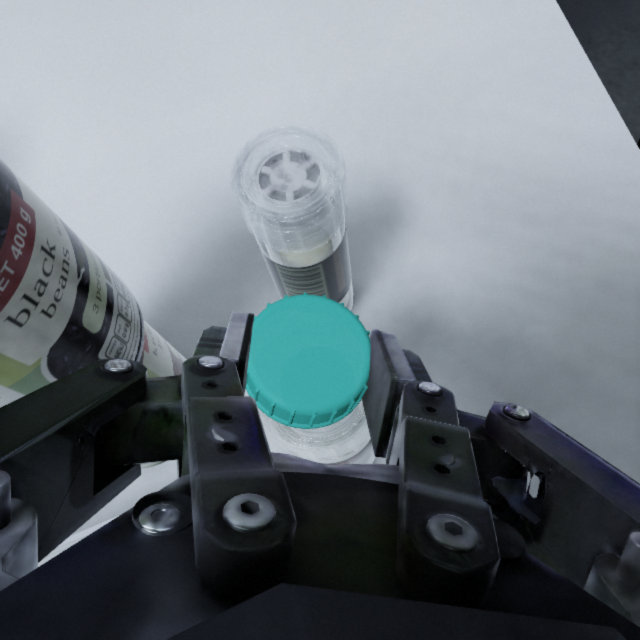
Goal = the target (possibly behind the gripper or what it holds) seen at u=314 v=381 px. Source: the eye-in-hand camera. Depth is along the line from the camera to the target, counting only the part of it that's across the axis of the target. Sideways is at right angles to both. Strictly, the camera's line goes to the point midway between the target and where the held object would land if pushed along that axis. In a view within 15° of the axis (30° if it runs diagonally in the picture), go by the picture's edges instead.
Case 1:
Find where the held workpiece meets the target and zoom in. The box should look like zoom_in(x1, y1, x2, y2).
zoom_in(170, 250, 400, 480)
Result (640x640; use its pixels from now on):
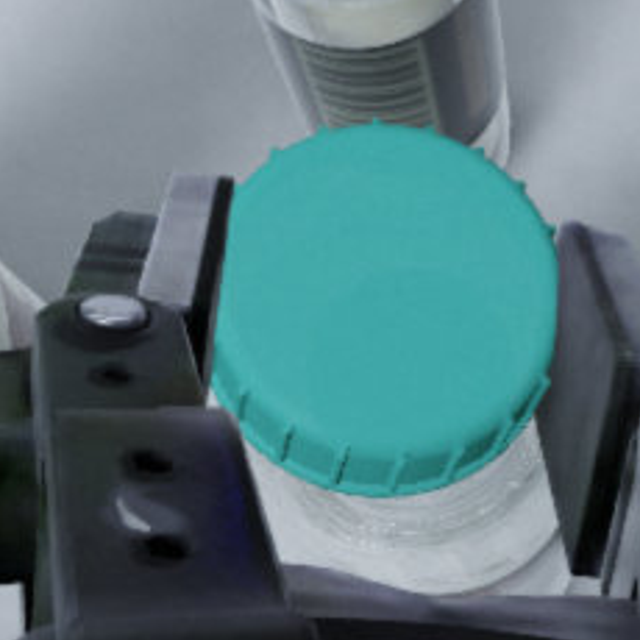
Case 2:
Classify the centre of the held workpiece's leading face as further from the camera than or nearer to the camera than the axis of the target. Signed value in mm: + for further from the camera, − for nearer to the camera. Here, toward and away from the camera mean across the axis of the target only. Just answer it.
0.4
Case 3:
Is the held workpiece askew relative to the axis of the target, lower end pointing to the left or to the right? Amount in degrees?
Left, 14°
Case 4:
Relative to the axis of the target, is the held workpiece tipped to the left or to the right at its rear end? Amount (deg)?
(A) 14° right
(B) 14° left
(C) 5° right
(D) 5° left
A
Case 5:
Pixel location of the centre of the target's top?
(401, 365)
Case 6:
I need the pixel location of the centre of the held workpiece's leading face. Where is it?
(377, 318)
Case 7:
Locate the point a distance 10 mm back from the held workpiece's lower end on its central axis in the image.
(387, 283)
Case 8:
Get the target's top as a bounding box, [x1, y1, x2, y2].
[216, 190, 591, 561]
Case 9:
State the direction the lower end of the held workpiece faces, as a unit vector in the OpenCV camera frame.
[-0.14, 0.44, 0.89]
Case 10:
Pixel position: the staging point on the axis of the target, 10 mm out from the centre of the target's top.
(391, 343)
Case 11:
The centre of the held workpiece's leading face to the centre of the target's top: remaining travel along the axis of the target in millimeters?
19.3 mm
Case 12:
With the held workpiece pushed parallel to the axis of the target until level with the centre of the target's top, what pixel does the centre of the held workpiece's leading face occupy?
(397, 364)
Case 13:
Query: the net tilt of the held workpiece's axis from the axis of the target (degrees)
14°
